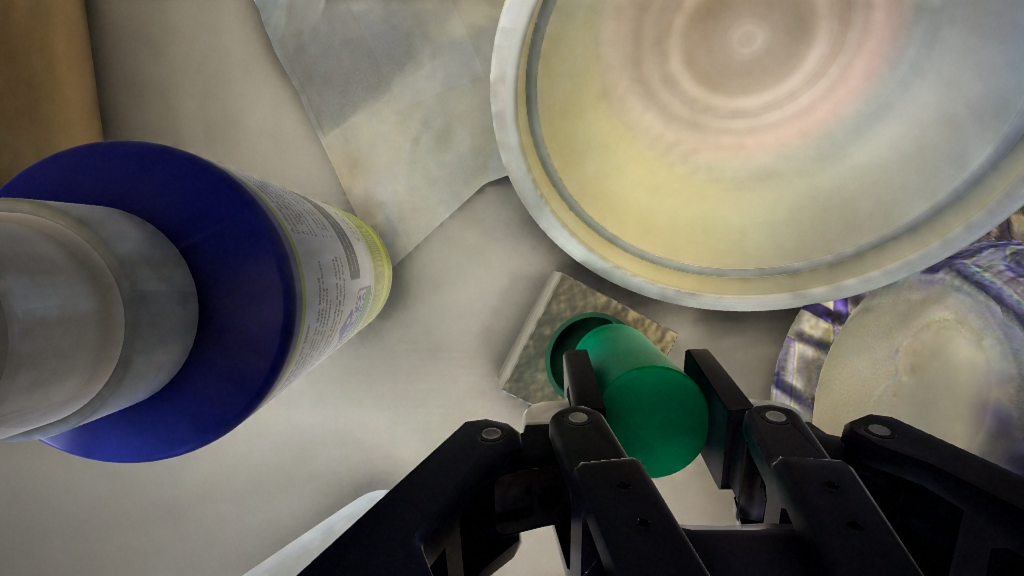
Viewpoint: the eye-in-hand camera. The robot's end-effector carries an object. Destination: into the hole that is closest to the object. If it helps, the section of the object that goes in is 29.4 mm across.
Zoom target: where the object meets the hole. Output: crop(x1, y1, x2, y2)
crop(490, 230, 750, 490)
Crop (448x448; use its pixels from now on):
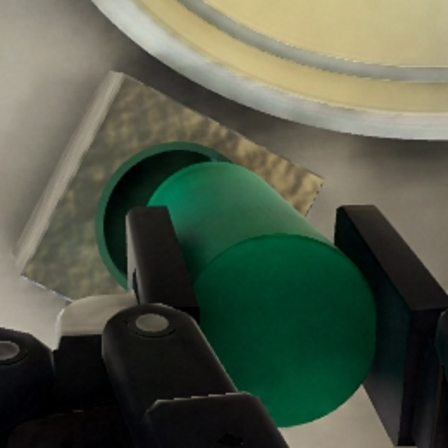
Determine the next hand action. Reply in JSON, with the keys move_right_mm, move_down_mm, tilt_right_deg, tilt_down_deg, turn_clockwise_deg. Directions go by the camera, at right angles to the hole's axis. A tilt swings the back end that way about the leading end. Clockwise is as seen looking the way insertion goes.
{"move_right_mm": -6.1, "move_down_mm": -0.6, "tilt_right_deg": 6, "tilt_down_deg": -3, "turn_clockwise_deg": 0}
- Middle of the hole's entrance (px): (177, 224)
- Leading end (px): (213, 231)
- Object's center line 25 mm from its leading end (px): (236, 266)
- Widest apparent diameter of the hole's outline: 150 px
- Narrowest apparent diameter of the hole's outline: 145 px
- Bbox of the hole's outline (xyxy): [103, 149, 250, 298]
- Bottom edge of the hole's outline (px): (177, 298)
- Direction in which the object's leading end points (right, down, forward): [0.01, -0.12, 0.99]
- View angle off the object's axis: 17 degrees
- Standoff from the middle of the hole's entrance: 5 mm
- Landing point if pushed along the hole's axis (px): (206, 226)
